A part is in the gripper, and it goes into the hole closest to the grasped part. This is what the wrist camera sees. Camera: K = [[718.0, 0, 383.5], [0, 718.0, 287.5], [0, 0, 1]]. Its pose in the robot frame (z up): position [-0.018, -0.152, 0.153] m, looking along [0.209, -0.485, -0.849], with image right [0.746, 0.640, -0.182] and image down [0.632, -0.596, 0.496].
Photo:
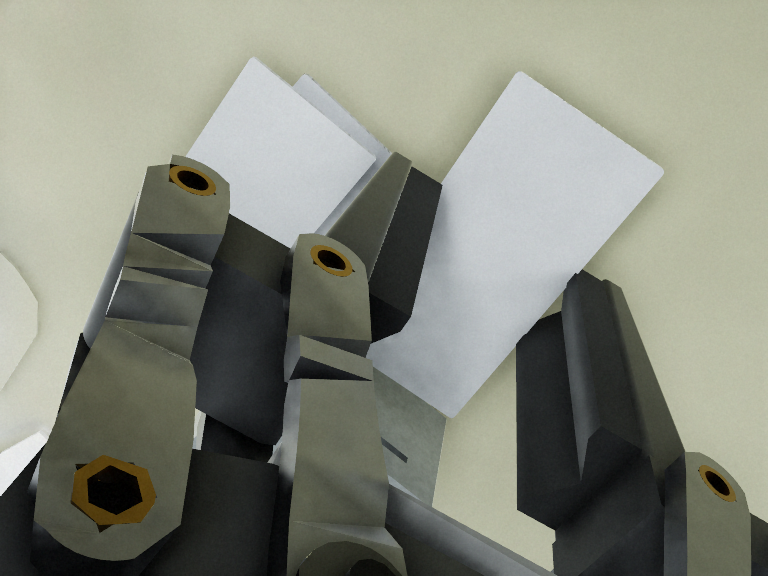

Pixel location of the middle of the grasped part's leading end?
[394, 378]
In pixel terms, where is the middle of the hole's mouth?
[352, 417]
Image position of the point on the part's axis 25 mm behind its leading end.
[450, 304]
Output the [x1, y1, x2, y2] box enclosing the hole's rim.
[294, 370, 407, 463]
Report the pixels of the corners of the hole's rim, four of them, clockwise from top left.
[297, 370], [407, 457], [406, 463], [294, 375]
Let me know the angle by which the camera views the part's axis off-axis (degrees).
56
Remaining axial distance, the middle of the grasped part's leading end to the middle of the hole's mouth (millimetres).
11.2 mm
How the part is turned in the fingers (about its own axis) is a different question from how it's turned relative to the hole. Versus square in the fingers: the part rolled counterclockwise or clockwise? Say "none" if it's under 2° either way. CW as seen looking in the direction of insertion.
clockwise
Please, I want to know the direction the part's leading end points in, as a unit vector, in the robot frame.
[0.18, -0.98, 0.04]
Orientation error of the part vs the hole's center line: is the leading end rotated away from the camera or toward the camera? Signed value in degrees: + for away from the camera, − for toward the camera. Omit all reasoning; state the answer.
+2
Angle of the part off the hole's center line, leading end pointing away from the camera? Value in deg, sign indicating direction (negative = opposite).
+2
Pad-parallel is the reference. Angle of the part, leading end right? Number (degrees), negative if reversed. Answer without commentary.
-1
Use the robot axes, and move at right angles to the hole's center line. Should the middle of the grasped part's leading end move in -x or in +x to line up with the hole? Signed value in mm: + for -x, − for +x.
+1.8
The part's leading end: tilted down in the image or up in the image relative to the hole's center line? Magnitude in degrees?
11° down
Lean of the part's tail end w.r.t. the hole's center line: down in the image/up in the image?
up
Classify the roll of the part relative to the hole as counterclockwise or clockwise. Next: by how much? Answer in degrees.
6° clockwise
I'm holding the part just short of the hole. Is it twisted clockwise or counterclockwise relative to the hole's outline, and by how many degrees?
Clockwise, 6 degrees.
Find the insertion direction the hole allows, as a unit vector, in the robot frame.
[0.00, -1.00, 0.00]
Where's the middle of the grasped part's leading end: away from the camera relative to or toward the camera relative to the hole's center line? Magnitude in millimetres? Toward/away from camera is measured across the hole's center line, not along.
7.4 mm away
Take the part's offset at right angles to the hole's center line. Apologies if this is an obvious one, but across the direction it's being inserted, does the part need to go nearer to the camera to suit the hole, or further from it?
nearer
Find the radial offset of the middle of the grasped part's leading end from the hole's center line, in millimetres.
7.5
